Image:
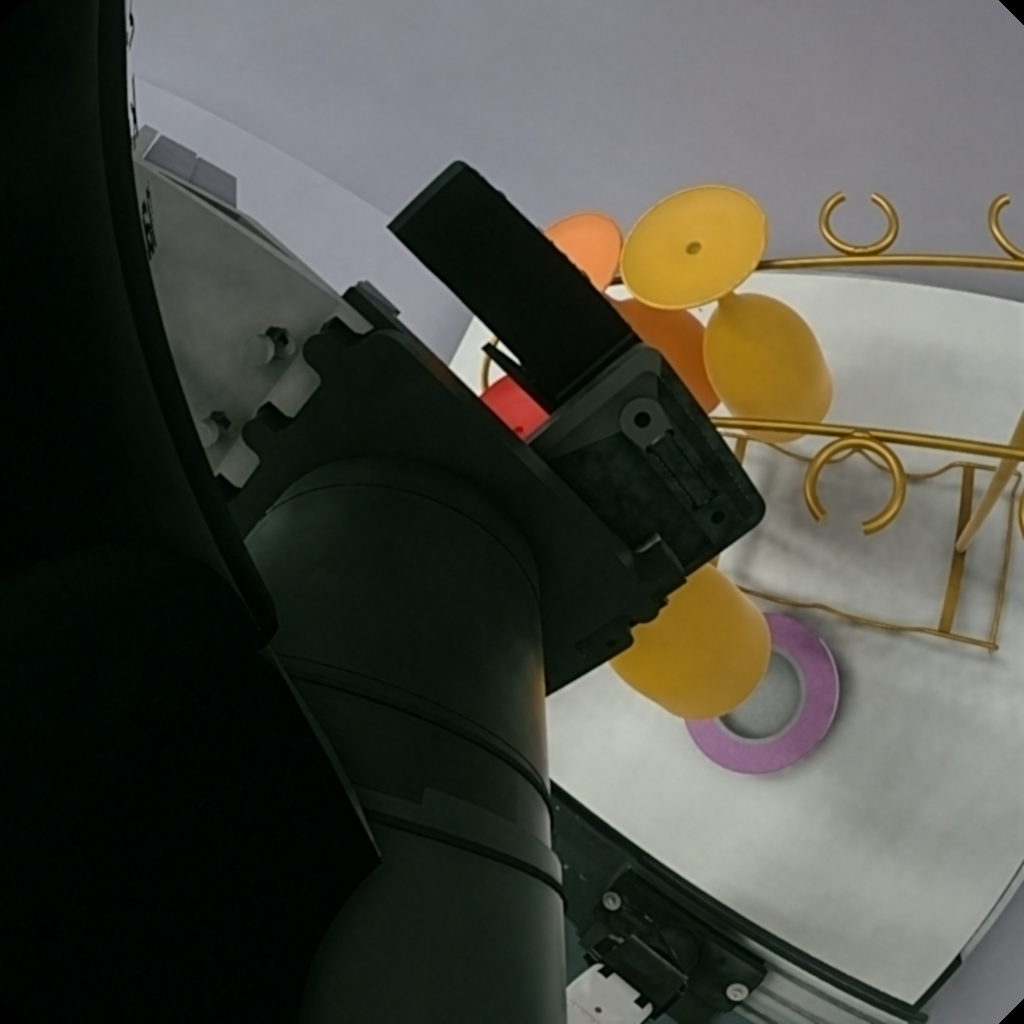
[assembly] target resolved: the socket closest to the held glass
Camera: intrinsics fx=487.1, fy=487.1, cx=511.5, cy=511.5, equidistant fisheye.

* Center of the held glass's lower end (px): x=706, y=653
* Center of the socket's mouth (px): x=756, y=693
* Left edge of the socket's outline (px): x=713, y=699
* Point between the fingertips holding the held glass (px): x=515, y=484
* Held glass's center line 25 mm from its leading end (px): x=688, y=639
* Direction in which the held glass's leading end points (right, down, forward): [0.68, 0.53, 0.51]
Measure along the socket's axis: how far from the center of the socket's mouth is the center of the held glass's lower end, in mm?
Hard to tell when looking along the axis: about 159 to 207 mm. A look from the side would settle it.
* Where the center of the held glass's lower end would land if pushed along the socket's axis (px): x=764, y=663
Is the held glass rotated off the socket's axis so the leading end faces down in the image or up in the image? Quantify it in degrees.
16° down
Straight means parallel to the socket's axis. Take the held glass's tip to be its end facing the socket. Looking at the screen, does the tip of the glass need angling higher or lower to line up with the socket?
Higher
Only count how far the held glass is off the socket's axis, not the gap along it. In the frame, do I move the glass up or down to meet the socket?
down
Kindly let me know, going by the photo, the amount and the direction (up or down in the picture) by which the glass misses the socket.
Up, 26.6 mm
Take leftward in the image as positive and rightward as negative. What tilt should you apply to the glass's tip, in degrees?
4°
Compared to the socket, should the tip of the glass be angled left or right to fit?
Left.
